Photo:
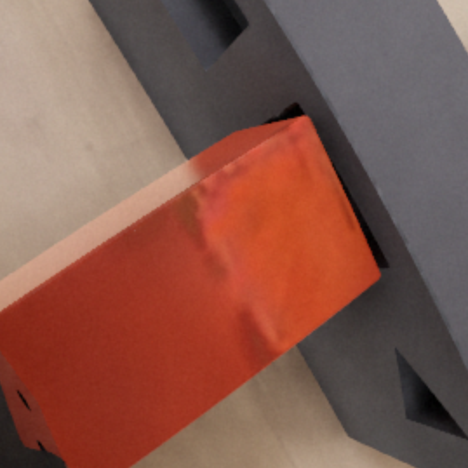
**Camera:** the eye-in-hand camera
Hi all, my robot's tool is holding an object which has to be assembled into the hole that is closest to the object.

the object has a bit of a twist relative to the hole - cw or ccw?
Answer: cw
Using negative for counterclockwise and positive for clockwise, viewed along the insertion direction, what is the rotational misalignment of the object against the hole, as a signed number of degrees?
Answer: +9°
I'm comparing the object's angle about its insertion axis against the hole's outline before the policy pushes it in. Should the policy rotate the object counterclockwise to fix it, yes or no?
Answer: Yes.
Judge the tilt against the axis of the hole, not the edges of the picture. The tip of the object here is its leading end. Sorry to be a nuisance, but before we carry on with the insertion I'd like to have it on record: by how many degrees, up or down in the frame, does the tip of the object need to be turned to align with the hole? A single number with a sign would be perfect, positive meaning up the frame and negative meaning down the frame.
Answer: -2°
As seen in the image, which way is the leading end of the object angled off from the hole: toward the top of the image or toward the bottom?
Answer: top
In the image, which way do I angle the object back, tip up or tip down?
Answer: Tip down
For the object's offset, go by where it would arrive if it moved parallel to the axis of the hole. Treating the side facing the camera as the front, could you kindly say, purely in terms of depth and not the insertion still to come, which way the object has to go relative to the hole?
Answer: Toward the back
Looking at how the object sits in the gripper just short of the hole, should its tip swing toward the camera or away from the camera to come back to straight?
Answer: Its tip should swing 4° toward the camera.
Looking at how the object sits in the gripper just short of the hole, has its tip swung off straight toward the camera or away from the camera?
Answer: Its tip has swung 4° away from the camera.
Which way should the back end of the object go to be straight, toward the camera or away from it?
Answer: Away from the camera, by 4°.
